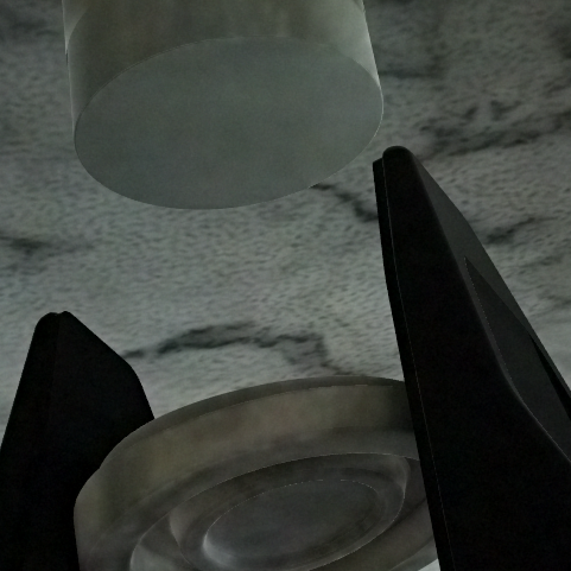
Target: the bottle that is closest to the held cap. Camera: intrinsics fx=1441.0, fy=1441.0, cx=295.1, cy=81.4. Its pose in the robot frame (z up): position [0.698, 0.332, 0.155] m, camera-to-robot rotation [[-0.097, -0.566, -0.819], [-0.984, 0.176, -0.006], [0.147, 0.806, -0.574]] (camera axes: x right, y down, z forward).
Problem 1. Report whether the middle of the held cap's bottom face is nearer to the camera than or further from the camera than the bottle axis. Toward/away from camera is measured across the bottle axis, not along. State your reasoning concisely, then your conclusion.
Leading end at (278, 463), bottle at (230, 131)
Gap along the axis ≈ 28.9 mm
Pushed straight on, it lands at (234, 167)
Its miss has a component of 35.4 px further from the camera
Scale that way ≈ 5.91 px/mm
Offset = 35.4 / 5.91 = 6.0 mm
So: Further
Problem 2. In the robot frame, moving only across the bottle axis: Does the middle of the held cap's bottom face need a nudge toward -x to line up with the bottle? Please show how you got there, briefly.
Move to the right ≈ 0.1 mm, along [-0.05, -1.00, 0.00]
Move further from the camera ≈ -6.0 mm, along [-1.00, 0.05, 0.00]
x: 0.1 × -0.05 + -6.0 × -1.0 = 6.0 mm
So: No
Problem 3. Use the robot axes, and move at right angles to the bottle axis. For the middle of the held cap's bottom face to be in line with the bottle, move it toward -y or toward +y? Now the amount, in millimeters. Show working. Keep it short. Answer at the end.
Move to the right ≈ 0.1 mm, along [-0.05, -1.00, 0.00]
Move further from the camera ≈ -6.0 mm, along [-1.00, 0.05, 0.00]
y: 0.1 × -1.0 + -6.0 × 0.05 = -0.4 mm
So: 0.4 mm -y
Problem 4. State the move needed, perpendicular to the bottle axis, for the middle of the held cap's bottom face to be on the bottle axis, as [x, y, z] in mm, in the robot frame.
[6.0, -0.4, 0.0]
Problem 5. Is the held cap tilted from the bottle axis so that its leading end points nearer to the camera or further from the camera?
Further
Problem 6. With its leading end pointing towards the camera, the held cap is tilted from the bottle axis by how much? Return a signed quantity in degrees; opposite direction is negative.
-5
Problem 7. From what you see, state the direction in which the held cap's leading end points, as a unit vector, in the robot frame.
[-0.09, 0.01, -1.00]
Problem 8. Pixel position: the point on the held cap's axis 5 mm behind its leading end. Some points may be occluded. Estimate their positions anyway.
(287, 521)
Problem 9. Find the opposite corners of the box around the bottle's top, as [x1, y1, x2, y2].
[72, 36, 383, 213]
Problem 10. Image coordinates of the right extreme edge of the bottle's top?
(386, 108)
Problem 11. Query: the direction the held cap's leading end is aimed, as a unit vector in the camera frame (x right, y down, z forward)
[-0.15, -0.75, 0.64]
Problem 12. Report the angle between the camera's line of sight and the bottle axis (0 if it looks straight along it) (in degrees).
57
